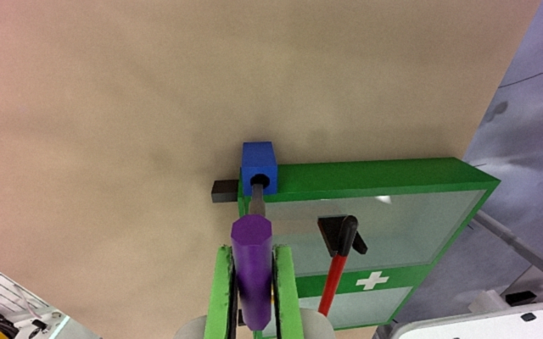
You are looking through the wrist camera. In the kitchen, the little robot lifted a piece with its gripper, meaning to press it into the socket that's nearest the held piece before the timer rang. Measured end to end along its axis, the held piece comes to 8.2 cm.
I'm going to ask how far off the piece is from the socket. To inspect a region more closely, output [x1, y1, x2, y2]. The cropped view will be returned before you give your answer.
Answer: [220, 130, 320, 230]
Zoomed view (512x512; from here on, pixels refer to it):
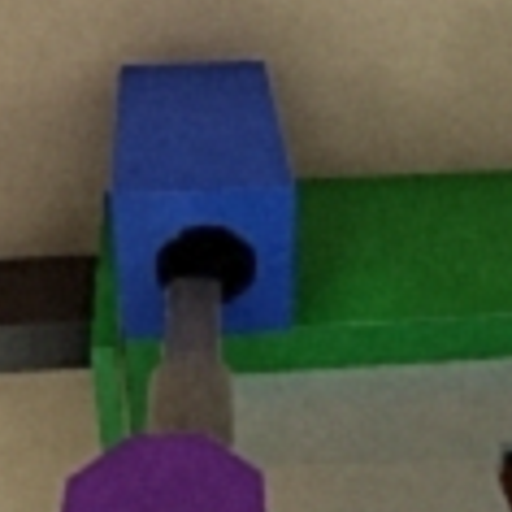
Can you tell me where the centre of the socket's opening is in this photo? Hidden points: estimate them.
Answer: (205, 267)
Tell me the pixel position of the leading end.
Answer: (194, 291)
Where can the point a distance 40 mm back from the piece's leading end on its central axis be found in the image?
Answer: (189, 484)
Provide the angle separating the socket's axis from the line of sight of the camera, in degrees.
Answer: 35°
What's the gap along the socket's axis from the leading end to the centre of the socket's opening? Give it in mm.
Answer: 2 mm
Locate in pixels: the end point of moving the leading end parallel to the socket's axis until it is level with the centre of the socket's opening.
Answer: (194, 282)
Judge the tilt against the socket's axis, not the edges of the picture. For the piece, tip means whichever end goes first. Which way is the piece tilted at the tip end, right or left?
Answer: Right
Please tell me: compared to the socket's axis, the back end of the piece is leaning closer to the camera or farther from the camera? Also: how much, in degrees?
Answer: Closer, 1°
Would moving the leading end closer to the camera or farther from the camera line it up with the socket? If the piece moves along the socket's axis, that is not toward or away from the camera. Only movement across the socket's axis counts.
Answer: Closer
